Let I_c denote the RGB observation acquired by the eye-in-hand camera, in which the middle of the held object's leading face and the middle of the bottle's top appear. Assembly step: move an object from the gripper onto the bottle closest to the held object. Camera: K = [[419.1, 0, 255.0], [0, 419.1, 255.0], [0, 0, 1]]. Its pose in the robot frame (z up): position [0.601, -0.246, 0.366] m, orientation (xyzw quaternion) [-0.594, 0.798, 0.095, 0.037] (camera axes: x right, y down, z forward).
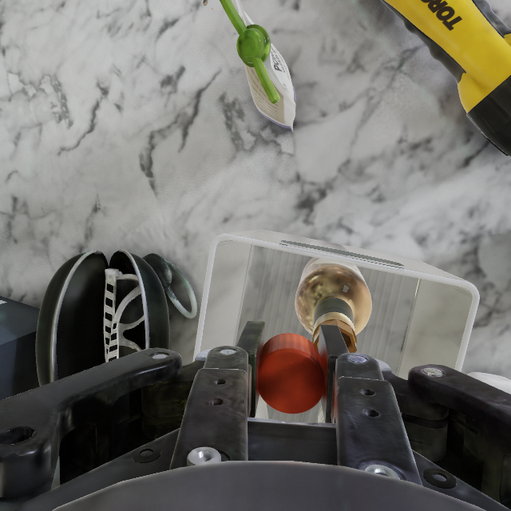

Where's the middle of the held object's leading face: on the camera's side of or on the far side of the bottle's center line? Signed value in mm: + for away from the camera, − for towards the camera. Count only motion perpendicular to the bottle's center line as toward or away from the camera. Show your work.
Leading end at (289, 362), bottle at (334, 347)
Gap along the axis ≈ 32.2 mm
Pushed straight on, it lands at (296, 336)
Its miss has a component of 5.4 px towards the camera
Scale that way ≈ 2.18 px/mm
Offset = 5.4 / 2.18 = 2.5 mm
Answer: -2.5

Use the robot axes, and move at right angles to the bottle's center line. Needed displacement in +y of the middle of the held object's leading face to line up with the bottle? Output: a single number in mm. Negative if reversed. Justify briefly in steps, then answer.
Move right ≈ 17.2 mm, along [-0.37, -0.93, 0.00]
Move away from the camera ≈ 2.5 mm, along [-0.93, 0.37, 0.00]
y: 17.2 × -0.93 + 2.5 × 0.37 = -15.1 mm
Answer: -15.1

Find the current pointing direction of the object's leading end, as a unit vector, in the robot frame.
[0.06, 0.09, -0.99]

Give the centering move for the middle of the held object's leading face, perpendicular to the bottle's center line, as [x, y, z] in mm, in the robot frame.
[-8.7, -15.1, 0.0]

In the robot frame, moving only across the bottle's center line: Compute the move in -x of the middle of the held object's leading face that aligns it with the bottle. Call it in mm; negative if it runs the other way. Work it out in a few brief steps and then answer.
Move right ≈ 17.2 mm, along [-0.37, -0.93, 0.00]
Move away from the camera ≈ 2.5 mm, along [-0.93, 0.37, 0.00]
x: 17.2 × -0.37 + 2.5 × -0.93 = -8.7 mm
Answer: 8.7

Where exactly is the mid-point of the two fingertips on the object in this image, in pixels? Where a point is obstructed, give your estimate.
(290, 348)

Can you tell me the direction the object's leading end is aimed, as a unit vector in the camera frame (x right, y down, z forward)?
[0.07, -0.14, 0.99]

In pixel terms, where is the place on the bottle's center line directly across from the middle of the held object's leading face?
(336, 375)
